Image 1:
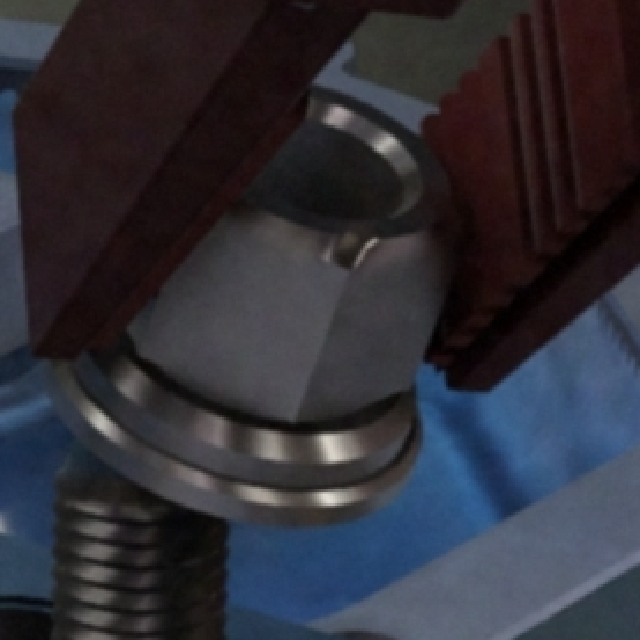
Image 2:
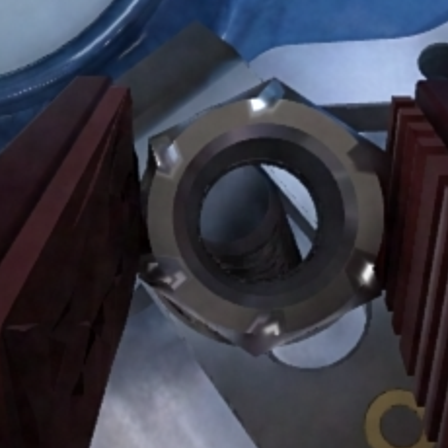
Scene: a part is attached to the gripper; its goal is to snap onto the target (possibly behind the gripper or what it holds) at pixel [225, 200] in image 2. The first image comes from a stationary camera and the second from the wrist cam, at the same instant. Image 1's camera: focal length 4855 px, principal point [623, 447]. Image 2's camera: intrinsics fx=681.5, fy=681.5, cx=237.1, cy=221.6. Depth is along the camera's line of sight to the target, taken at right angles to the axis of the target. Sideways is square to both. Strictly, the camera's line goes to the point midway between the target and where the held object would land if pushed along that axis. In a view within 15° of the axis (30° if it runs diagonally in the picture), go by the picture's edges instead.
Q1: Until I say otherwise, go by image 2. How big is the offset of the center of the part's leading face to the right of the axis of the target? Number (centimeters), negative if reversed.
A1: 0.24
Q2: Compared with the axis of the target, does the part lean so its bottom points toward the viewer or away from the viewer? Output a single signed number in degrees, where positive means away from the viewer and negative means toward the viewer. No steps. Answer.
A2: 19
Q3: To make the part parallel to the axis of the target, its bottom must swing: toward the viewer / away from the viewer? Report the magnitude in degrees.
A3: Toward, 19°
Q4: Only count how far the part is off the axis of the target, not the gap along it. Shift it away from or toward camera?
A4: Away
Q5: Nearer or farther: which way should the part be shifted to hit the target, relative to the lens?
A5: Farther
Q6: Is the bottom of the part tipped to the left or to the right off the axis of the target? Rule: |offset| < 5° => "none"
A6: none
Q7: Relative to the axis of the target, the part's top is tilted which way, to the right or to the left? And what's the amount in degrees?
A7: Right, 1°
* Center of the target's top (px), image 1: [142, 451]
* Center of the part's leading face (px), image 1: [229, 405]
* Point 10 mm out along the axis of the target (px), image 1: [145, 339]
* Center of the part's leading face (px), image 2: [258, 222]
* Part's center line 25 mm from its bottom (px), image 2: [265, 215]
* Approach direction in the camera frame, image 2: [0.18, 0.30, 0.94]
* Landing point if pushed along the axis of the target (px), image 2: [264, 234]
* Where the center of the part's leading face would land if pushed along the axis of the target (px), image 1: [227, 468]
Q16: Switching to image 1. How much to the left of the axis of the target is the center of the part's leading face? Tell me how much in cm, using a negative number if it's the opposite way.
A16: -0.70
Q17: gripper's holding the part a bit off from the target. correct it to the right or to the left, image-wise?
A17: to the left
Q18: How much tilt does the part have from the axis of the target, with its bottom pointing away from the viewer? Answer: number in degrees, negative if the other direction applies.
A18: 12
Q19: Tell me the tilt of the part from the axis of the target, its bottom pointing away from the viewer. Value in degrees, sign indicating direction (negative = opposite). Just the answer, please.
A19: 12
